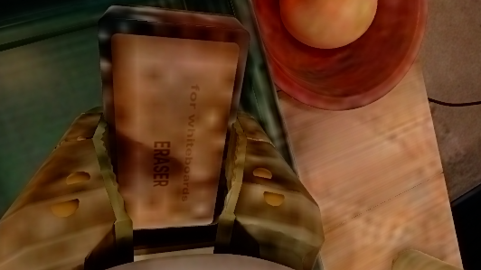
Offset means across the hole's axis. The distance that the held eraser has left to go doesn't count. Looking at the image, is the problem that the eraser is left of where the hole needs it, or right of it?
It's left of it.
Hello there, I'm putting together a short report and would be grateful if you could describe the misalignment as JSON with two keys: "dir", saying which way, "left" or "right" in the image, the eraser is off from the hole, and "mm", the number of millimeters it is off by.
{"dir": "left", "mm": 4.0}
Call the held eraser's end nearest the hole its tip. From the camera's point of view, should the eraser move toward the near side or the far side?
Toward the far side.
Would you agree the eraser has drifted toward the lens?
Yes
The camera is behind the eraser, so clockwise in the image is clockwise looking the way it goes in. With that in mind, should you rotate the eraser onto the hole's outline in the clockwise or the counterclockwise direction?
Rotate it in the counterclockwise direction.
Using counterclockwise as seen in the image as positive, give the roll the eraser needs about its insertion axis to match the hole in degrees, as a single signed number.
3
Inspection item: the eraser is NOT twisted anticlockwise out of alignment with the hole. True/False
True
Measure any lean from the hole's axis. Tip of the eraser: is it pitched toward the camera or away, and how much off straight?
Away, 9°
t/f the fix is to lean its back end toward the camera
false
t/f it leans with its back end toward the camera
true
